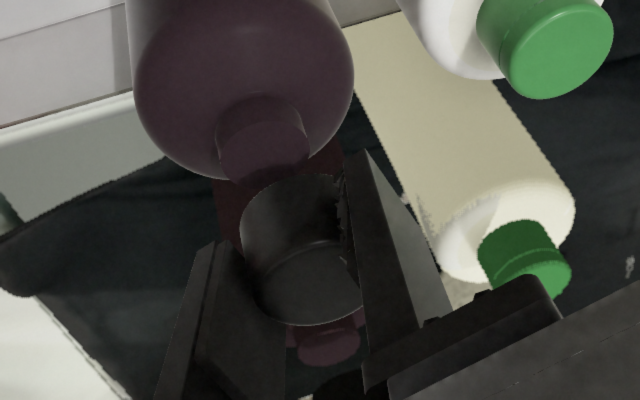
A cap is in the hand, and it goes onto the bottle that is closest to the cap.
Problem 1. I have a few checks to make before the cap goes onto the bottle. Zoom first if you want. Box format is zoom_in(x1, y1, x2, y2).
zoom_in(170, 60, 420, 310)
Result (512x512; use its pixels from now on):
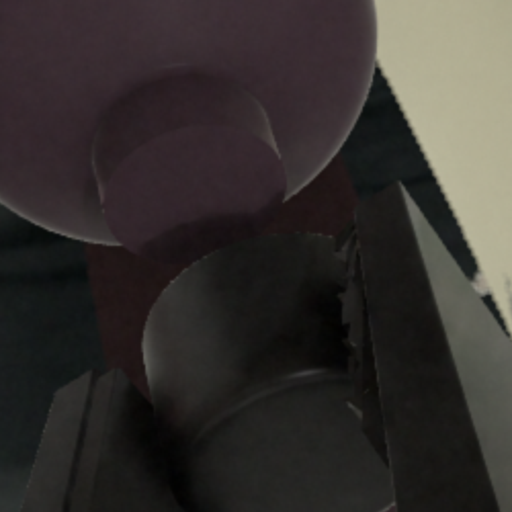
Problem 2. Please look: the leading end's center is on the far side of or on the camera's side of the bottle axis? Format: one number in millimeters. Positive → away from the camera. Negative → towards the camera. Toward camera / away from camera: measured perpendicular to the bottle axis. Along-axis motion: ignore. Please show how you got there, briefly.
Leading end at (271, 328), bottle at (196, 198)
Gap along the axis ≈ 23.0 mm
Pushed straight on, it lands at (235, 211)
Its miss has a component of 23.8 px away from the camera
Scale that way ≈ 5.15 px/mm
Offset = 23.8 / 5.15 = 4.6 mm
Answer: 4.6
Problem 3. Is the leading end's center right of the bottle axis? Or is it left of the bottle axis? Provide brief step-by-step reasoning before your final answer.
Leading end at (271, 328), bottle at (196, 198)
Gap along the axis ≈ 23.0 mm
Pushed straight on, it lands at (235, 211)
Its miss has a component of 34.2 px right
Scale that way ≈ 7.1 px/mm
Offset = 34.2 / 7.1 = 4.8 mm
Answer: right
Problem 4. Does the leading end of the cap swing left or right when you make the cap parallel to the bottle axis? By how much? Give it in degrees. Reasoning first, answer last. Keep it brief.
Leading end at (271, 328)
20 mm back along its center line: (304, 444)
If it were straight, that would be at (307, 448)
The difference has a component of 1.7 px left
At about 8.26 px/mm, that's 1.7 / 8.26 = 0.2 mm
Its tail end leans asin(0.2 / 20) = 1° that way, so its leading end points right
Answer: left, 1 degree
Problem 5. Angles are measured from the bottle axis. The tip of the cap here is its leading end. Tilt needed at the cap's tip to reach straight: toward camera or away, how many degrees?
Toward, 2°
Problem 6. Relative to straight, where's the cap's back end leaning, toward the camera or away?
It's leaning toward the camera.
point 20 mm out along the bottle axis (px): (224, 299)
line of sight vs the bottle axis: 43 degrees
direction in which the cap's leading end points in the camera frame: [-0.22, -0.68, 0.70]
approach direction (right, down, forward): [-0.24, -0.70, 0.67]
